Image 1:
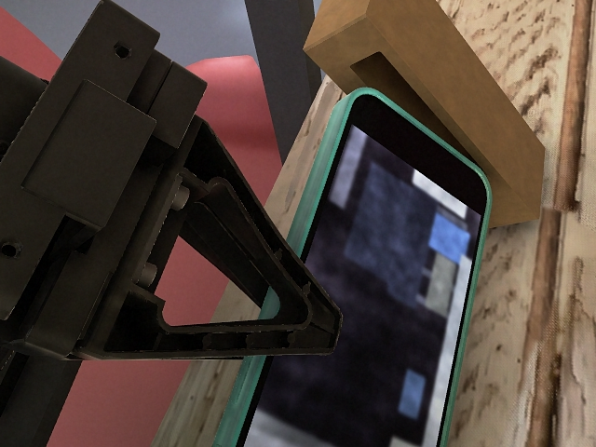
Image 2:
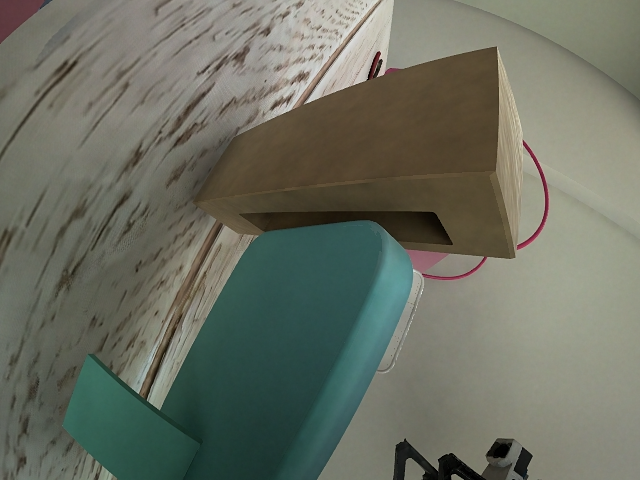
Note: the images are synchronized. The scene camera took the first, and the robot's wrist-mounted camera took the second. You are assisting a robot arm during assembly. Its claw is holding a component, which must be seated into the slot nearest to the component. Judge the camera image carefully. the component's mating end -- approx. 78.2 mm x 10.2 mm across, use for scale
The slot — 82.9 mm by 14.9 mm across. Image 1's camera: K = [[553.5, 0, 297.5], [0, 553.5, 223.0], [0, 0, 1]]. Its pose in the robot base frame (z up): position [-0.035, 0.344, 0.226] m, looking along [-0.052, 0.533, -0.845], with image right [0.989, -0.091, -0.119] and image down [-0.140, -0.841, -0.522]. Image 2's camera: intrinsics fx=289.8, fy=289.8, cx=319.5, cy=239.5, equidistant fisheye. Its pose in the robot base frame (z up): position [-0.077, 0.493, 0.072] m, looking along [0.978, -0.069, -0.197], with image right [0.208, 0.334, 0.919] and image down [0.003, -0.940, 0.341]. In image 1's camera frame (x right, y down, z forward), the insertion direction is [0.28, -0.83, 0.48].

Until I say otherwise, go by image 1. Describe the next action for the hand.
Tilt the component's back end 3.6° toward the camera, pivoting on its leading end. Turn it 11.0° clockwise, as seen from its back end. Then guide it straight in.
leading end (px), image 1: (422, 134)
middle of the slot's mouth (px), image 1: (426, 128)
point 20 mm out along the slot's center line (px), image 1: (417, 167)
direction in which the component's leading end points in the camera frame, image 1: [0.30, -0.86, 0.42]
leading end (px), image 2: (313, 235)
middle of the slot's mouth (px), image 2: (317, 224)
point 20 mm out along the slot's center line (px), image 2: (290, 283)
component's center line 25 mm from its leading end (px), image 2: (274, 308)
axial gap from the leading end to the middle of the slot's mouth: 4 mm
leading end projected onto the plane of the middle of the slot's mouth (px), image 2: (318, 224)
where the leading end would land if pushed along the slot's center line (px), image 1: (424, 127)
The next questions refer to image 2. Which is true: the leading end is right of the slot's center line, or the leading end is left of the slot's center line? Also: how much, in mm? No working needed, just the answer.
0 mm
